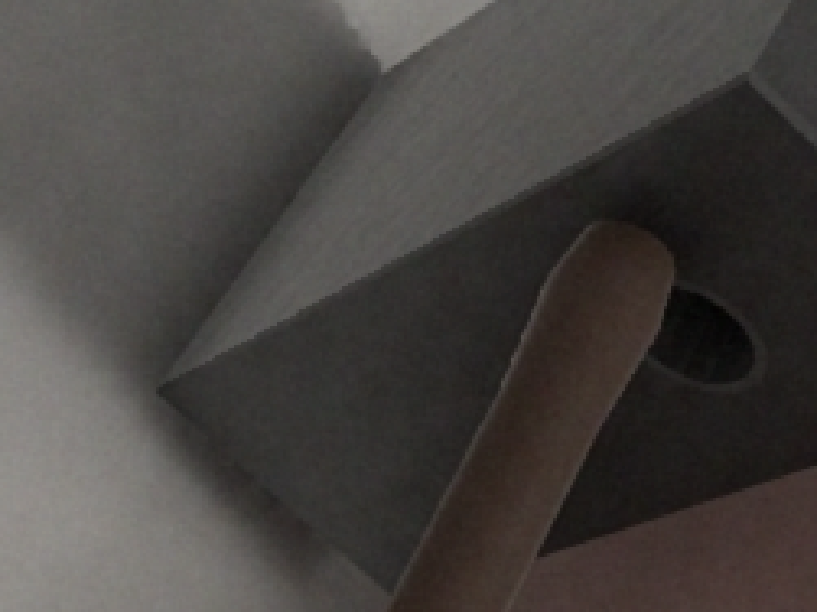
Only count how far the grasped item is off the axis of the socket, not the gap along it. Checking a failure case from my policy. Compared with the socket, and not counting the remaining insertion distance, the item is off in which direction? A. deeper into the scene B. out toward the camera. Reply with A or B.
B

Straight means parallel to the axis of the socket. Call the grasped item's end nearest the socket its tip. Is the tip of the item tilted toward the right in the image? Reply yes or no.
no

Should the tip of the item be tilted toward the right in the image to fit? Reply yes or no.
yes

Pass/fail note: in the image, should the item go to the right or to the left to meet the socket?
To the right

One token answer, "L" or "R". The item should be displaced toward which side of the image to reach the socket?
R
